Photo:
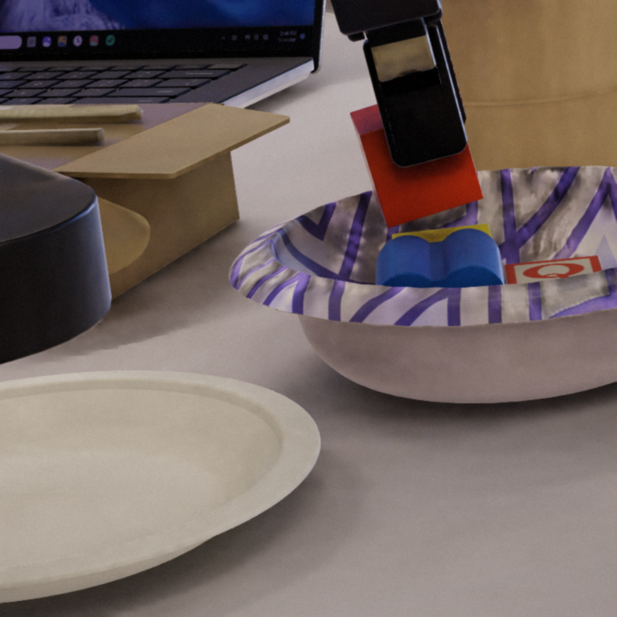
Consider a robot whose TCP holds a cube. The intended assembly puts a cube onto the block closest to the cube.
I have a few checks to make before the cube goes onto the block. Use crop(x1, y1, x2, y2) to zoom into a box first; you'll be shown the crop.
crop(290, 60, 530, 300)
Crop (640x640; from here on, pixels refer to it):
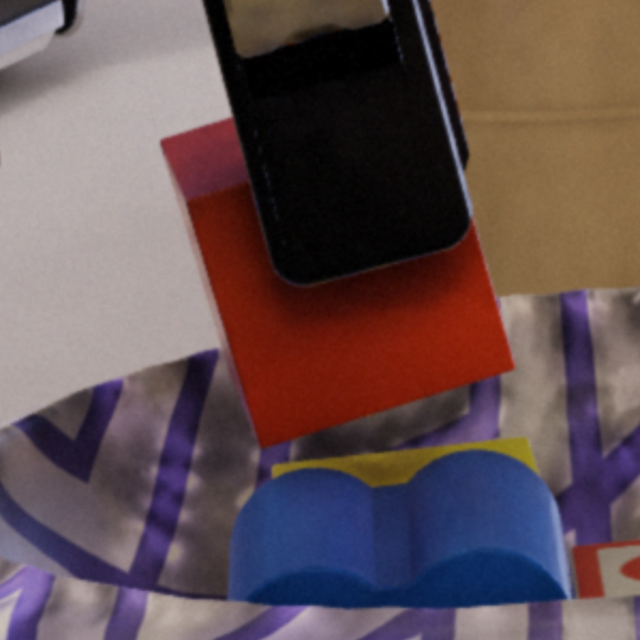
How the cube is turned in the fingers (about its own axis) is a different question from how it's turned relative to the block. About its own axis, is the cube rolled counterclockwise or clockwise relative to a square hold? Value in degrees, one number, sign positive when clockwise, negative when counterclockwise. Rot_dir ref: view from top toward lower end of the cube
-7
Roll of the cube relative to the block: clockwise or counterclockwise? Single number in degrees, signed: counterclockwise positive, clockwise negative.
4
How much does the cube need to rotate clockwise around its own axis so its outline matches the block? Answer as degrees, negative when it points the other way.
4
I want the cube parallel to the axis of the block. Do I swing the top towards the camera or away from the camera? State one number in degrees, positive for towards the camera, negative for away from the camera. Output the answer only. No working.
-3
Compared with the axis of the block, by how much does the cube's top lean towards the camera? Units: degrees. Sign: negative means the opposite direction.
3
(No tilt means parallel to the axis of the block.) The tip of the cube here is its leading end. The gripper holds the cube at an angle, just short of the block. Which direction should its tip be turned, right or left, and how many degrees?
Left, 10 degrees
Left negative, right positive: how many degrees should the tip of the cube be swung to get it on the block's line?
-10°
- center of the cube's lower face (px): (371, 374)
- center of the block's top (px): (406, 481)
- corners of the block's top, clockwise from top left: (269, 462), (529, 433), (549, 501), (278, 531)
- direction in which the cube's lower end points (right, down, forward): [0.29, 0.90, 0.32]
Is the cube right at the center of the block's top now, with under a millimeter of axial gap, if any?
no
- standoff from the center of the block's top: 12 mm
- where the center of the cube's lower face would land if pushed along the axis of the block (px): (381, 476)
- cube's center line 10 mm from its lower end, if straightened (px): (361, 285)
